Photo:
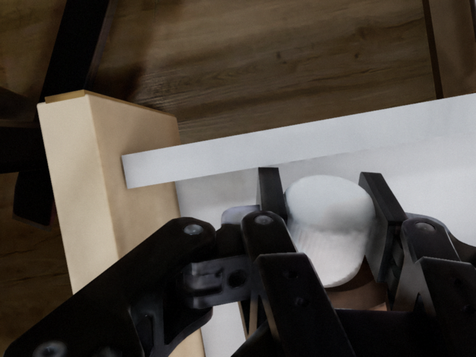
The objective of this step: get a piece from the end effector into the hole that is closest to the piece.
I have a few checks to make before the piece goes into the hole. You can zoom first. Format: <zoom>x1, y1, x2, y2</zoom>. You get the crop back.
<zoom>150, 137, 370, 357</zoom>
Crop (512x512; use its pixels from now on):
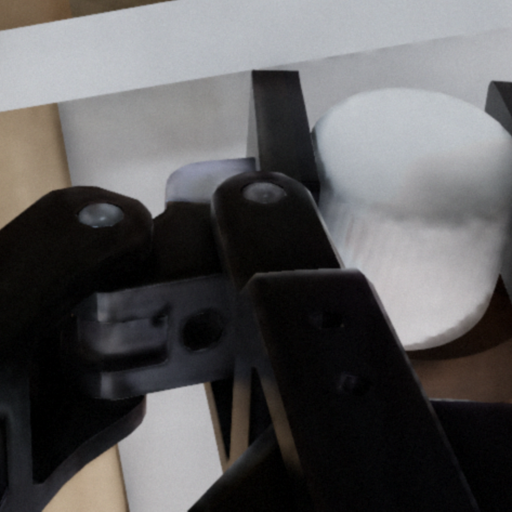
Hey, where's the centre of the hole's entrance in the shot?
[434, 282]
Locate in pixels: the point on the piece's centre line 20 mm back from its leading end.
[407, 166]
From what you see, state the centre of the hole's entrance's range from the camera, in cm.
17.0 cm
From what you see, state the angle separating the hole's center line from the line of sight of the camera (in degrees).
50 degrees
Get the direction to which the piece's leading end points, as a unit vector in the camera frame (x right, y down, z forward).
[-0.03, 0.80, 0.60]
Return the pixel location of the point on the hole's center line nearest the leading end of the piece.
[431, 259]
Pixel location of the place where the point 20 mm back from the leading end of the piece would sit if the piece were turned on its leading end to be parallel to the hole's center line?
[370, 158]
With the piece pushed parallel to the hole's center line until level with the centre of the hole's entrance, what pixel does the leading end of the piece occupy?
[391, 291]
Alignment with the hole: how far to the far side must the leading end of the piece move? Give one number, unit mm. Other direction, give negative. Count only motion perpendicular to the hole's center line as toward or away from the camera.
1.0
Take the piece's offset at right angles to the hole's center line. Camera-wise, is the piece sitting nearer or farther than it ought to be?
nearer
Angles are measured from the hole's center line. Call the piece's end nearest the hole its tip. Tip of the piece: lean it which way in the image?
Right
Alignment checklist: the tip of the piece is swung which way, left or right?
left
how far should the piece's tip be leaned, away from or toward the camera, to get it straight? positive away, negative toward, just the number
-7°
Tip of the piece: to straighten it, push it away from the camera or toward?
Toward
